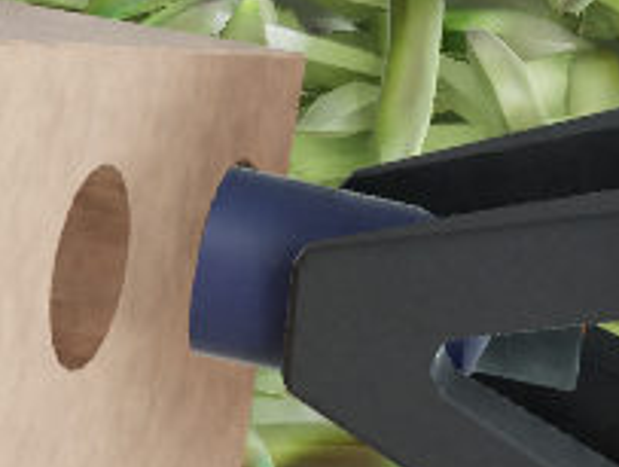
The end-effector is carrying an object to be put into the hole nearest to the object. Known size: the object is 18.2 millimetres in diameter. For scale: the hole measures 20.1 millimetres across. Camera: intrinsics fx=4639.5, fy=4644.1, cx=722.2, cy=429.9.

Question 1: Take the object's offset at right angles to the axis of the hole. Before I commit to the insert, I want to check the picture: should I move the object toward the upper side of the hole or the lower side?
Move it toward the lower side in the picture.
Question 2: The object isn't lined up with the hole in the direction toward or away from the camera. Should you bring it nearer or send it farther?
Nearer
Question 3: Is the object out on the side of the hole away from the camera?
Yes
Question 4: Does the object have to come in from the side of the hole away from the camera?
Yes
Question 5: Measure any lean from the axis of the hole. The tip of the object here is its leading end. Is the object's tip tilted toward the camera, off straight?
Yes.
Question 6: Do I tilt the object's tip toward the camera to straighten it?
No.
